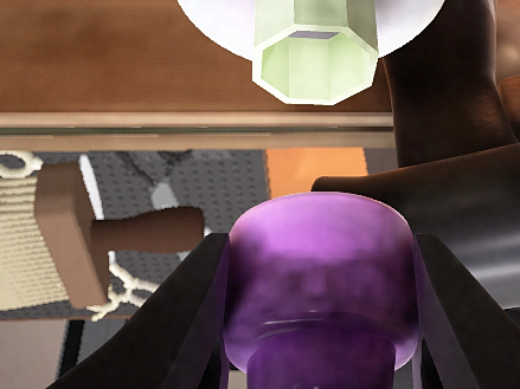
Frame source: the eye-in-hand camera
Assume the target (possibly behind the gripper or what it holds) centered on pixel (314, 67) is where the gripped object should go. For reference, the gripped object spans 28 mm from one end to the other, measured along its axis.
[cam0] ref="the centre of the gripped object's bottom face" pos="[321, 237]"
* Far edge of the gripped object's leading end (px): [321, 279]
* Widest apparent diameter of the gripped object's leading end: 184 px
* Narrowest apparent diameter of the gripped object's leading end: 91 px
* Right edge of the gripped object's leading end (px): [412, 235]
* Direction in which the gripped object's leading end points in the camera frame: [-0.04, -0.78, 0.62]
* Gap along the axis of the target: 31.0 mm
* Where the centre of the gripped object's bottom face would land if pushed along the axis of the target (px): [317, 77]
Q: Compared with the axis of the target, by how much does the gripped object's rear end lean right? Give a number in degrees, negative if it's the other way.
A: -1
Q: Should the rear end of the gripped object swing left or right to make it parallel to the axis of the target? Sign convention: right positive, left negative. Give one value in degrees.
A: 1
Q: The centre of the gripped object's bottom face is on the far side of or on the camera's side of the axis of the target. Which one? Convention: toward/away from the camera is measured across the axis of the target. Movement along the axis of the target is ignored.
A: Far side
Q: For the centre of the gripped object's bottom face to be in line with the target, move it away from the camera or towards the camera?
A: Towards
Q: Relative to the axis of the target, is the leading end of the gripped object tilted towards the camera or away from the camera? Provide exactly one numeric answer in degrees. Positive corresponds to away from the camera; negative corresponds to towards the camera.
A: 1
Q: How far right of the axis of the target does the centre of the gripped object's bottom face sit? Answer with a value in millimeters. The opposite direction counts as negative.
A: 0.5
